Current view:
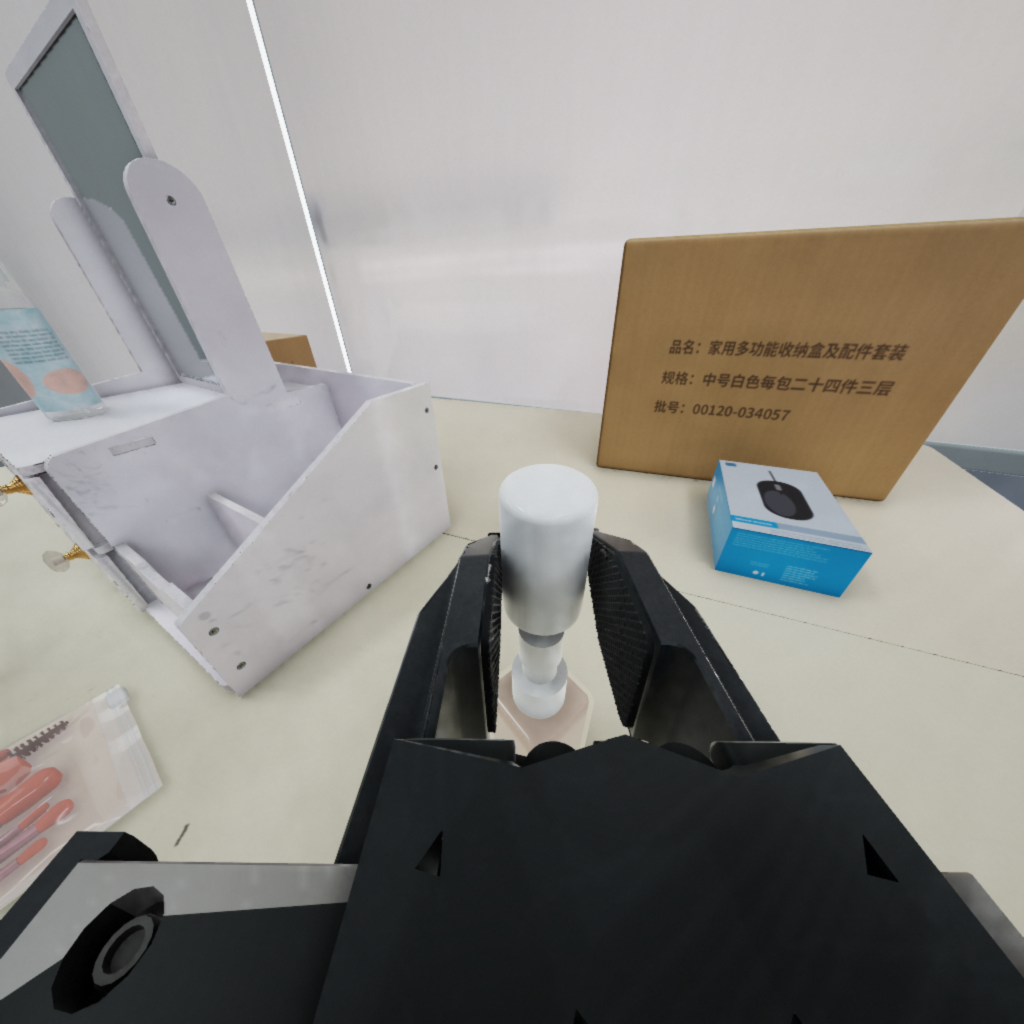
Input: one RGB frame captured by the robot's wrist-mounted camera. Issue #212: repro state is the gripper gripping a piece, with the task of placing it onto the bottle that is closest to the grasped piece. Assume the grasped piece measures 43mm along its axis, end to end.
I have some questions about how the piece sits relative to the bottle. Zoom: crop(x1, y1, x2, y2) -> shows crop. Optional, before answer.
crop(400, 460, 650, 710)
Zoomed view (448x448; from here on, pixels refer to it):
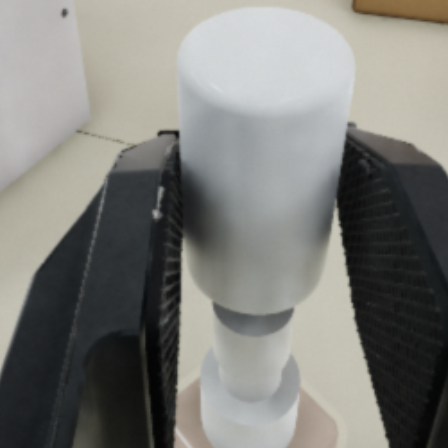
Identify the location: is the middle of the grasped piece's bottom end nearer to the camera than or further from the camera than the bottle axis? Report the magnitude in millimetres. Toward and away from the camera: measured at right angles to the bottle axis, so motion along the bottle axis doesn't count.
further, 3.1 mm
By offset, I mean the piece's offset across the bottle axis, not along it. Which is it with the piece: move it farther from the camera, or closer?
Move it closer to the camera, 3.1 mm.
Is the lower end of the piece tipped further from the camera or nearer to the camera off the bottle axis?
further
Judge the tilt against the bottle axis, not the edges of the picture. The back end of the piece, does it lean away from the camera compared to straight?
No
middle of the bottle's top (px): (253, 297)
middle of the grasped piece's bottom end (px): (254, 252)
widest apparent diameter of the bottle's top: 84 px
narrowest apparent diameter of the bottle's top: 69 px
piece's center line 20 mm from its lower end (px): (259, 170)
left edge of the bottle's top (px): (211, 294)
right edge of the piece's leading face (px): (325, 257)
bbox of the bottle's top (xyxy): [211, 264, 294, 333]
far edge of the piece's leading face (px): (256, 199)
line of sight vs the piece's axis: 37.1°
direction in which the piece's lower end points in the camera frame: [0.02, 0.78, 0.62]
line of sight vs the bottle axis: 37.7°
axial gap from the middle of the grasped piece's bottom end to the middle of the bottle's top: 7.8 mm
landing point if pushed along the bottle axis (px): (253, 282)
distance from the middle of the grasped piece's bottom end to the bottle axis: 3.1 mm
